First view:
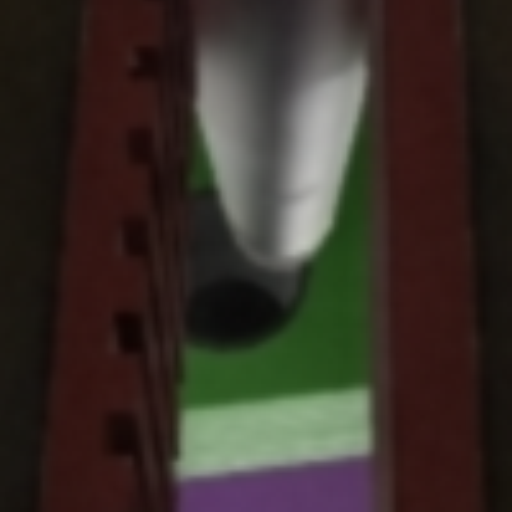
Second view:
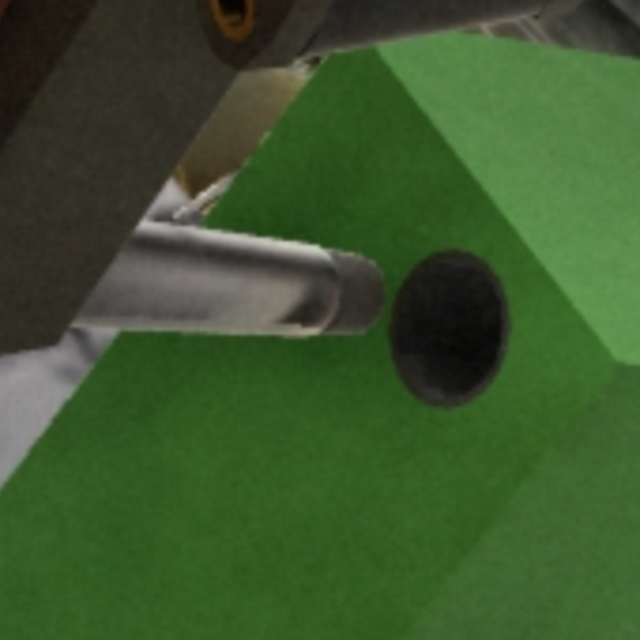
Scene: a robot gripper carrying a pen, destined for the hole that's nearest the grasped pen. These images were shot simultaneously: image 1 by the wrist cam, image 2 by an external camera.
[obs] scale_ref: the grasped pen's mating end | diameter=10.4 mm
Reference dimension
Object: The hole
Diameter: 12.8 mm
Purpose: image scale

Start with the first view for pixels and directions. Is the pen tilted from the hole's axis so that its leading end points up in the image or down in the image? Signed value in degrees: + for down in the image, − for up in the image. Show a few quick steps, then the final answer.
Leading end at (279, 227)
30 mm back along its center line: (278, 121)
If it were straight, that would be at (284, 129)
The difference has a component of 7.8 px up in the image
At about 14.56 px/mm, that's 7.8 / 14.56 = 0.5 mm
Its rear end leans asin(0.5 / 30) = 1° that way, so its leading end points down in the image
Final answer: 1

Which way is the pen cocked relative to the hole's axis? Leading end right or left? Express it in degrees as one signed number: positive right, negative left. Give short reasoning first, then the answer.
Leading end at (279, 227)
30 mm back along its center line: (278, 121)
If it were straight, that would be at (284, 129)
The difference has a component of 5.9 px left
At about 15.13 px/mm, that's 5.9 / 15.13 = 0.4 mm
Its rear end leans asin(0.4 / 30) = 1° that way, so its leading end points right
Final answer: 1

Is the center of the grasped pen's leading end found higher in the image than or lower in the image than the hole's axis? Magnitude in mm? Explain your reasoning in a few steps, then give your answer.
Leading end at (279, 227), hole at (224, 267)
Gap along the axis ≈ 7.8 mm
Pushed straight in, it lands at (278, 247)
Its miss has a component of 20.7 px up in the image
Scale that way ≈ 11.41 px/mm
Offset = 20.7 / 11.41 = 1.8 mm
Final answer: Higher, 1.8 mm
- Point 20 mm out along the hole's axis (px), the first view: (219, 215)
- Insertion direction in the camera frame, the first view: [-0.06, 0.25, 0.97]
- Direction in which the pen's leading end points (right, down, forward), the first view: [-0.04, 0.26, 0.96]
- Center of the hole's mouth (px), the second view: (449, 328)
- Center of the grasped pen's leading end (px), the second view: (360, 295)
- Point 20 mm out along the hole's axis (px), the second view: (308, 311)
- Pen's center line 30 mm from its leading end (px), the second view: (142, 275)
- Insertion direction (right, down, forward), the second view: [0.64, 0.05, 0.76]
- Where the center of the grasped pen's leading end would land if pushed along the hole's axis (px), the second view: (415, 302)

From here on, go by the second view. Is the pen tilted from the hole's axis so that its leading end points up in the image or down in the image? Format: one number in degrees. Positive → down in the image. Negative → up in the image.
-1

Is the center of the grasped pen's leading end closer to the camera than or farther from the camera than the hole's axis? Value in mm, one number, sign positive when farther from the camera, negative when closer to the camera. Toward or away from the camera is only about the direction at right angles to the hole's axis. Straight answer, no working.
4.5

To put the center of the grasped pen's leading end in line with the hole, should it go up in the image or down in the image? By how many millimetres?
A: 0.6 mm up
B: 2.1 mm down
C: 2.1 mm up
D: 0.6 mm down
B

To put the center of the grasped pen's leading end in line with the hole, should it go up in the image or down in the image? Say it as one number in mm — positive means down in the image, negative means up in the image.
2.1
